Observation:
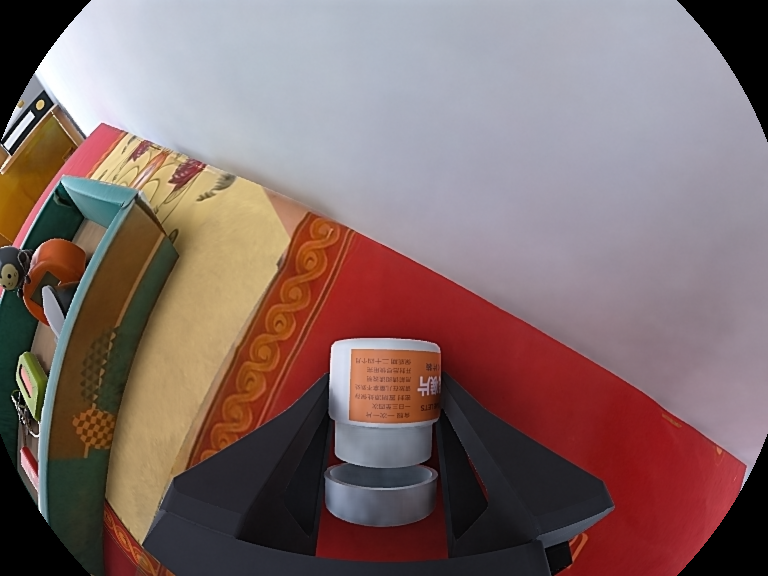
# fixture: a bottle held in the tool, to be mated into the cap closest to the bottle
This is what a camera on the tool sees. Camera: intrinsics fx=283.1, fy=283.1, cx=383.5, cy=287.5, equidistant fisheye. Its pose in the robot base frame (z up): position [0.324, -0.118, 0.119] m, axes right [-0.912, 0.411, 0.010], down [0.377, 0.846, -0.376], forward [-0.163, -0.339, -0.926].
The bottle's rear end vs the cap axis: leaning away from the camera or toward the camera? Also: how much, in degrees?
Toward, 4 degrees
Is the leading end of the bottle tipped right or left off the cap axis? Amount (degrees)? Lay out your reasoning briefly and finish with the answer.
Leading end at [383, 453]
30 mm back along its center line: [385, 376]
If it were straight, that would be at [384, 376]
The difference has a component of 0.8 px right
At about 2.66 px/mm, that's 0.8 / 2.66 = 0.3 mm
Its rear end leans asin(0.3 / 30) = 1° that way, so its leading end points left
Answer: Left, 1 degree
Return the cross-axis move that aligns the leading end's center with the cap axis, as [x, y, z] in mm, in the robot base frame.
[0.5, -0.2, 0.5]
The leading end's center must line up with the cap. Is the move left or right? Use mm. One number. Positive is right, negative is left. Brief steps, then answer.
Leading end at [383, 453], cap at [381, 473]
Gap along the axis ≈ 8.0 mm
Pushed straight in, it lands at [382, 472]
Its miss has a component of 1.6 px right
Scale that way ≈ 2.69 px/mm
Offset = 1.6 / 2.69 = 0.6 mm
Answer: -0.6
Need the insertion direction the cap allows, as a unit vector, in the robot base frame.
[0.42, 0.91, 0.00]
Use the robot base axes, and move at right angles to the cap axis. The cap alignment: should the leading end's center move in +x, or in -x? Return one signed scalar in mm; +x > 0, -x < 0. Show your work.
Move right ≈ -0.6 mm, along [-0.91, 0.42, 0.01]
Move away from the camera ≈ -0.5 mm, along [-0.01, 0.00, -1.00]
x: -0.6 × -0.91 + -0.5 × -0.01 = 0.6 mm
Answer: 0.6
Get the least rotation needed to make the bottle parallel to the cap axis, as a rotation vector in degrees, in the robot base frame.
[4, -2, 1]
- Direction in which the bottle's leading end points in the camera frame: [-0.03, 0.95, -0.30]
